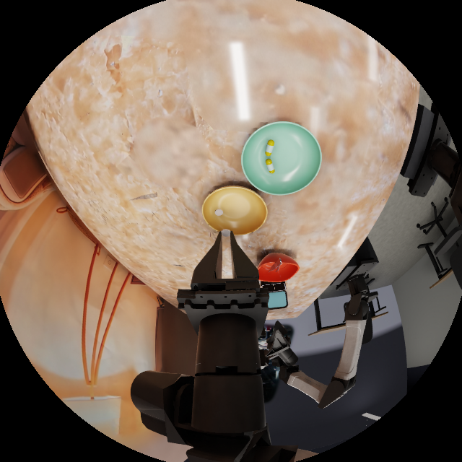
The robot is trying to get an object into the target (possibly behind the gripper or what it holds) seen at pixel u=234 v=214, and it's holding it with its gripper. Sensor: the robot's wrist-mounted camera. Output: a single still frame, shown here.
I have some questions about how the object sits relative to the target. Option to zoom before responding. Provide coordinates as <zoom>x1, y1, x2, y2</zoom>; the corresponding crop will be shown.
<zoom>160, 130, 300, 270</zoom>
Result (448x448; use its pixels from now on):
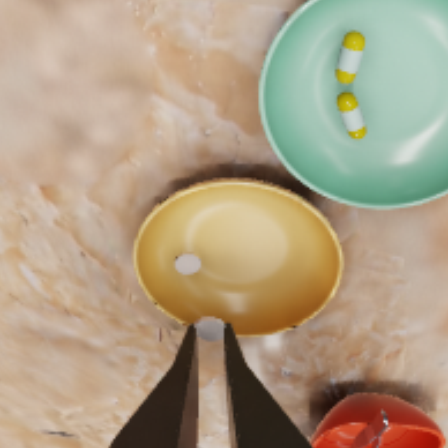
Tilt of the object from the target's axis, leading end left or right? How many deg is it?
Can't tell exactly from this view: probably between 19° left and 10° right. I'd look again from closer, or from another side.
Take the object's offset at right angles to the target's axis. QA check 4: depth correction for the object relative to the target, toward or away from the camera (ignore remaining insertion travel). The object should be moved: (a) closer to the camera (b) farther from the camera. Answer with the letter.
b
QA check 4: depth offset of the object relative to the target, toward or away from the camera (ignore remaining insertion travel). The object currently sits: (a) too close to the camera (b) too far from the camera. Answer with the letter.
a
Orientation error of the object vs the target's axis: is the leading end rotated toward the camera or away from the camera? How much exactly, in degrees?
Hard to tell from this view: probably between 19° toward and 10° away. I'd look again from closer, or from another side.
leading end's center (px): (210, 324)
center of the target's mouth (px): (237, 270)
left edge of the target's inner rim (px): (136, 261)
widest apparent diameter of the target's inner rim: 202 px
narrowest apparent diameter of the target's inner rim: 149 px
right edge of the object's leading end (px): (227, 326)
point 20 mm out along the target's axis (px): (234, 301)
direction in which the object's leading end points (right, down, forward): [0.08, -0.77, 0.63]
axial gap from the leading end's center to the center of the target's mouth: 43.7 mm
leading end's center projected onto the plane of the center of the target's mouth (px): (218, 251)
